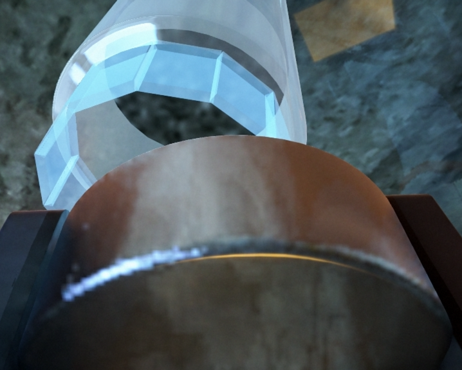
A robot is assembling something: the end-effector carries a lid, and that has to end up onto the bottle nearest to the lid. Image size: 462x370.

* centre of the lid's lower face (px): (230, 273)
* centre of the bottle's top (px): (165, 199)
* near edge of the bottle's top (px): (174, 83)
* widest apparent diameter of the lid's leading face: 340 px
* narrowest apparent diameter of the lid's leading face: 226 px
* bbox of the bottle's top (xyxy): [35, 82, 294, 279]
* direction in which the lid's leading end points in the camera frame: [-0.04, -0.63, 0.78]
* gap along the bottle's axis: 10 mm
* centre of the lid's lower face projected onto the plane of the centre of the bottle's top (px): (233, 219)
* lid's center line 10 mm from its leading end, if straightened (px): (226, 344)

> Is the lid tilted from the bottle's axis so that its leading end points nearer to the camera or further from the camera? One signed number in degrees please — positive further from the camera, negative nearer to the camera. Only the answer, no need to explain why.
2

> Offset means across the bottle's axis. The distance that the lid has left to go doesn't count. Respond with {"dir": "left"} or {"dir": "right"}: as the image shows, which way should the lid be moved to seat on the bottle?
{"dir": "left"}

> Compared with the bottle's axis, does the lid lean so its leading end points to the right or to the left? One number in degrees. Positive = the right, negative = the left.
-5

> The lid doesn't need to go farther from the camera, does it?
No, it doesn't.

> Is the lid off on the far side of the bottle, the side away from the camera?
Yes
